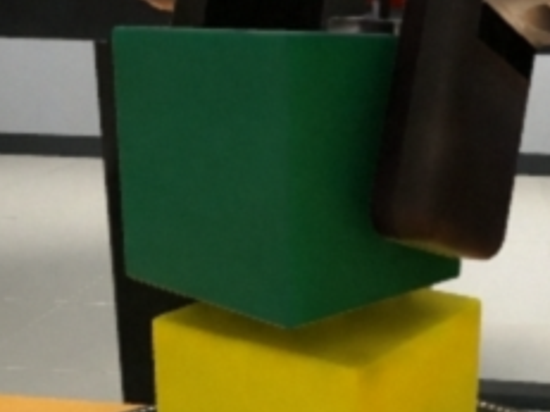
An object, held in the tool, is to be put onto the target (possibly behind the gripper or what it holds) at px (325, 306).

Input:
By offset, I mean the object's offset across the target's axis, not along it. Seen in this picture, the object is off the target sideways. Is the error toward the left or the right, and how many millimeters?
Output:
Toward the left, 3 mm
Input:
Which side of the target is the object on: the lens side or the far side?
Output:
the far side
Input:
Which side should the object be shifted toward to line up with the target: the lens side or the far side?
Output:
the lens side
